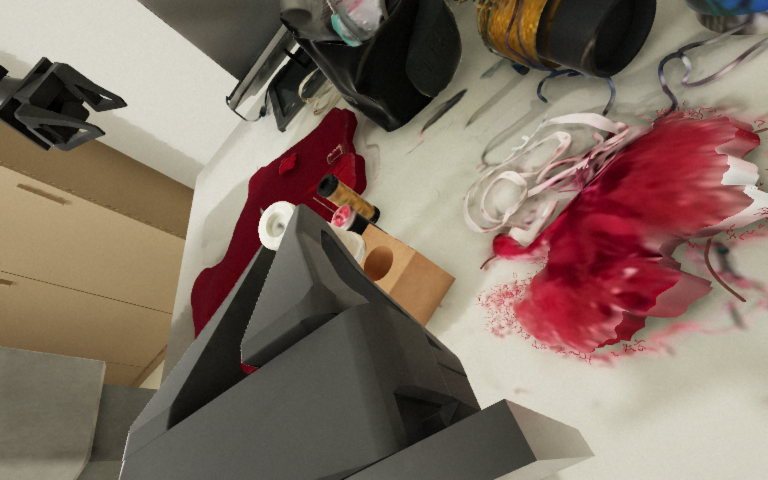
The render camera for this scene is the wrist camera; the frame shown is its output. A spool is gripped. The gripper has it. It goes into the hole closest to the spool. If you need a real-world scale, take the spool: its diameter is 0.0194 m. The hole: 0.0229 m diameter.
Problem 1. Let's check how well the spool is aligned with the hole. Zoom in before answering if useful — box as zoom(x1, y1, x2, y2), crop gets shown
zoom(220, 140, 440, 360)
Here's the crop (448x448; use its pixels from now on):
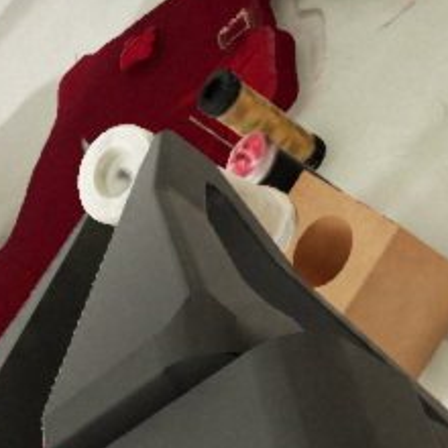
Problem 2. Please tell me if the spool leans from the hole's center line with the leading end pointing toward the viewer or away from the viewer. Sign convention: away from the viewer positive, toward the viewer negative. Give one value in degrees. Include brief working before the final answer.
If it were straight, the spool would be seen about 53° from end-on
It's seen about 32° from end-on
Its back end leans 53 - 32 = 21° toward the viewer, so its leading end points away from the viewer
Answer: 21
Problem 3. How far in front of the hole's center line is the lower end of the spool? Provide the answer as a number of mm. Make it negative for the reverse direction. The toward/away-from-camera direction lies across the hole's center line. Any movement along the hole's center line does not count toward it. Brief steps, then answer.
Leading end at (267, 225), hole at (321, 250)
Gap along the axis ≈ 23.3 mm
Pushed straight in, it lands at (323, 257)
Its miss has a component of 4.7 px toward the viewer
Scale that way ≈ 2.32 px/mm
Offset = 4.7 / 2.32 = 2.0 mm
Answer: 2.0
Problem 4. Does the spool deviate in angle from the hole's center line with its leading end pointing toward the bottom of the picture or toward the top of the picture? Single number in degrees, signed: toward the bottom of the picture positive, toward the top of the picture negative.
-6
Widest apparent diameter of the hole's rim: 78 px
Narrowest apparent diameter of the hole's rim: 53 px
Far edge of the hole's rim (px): (299, 237)
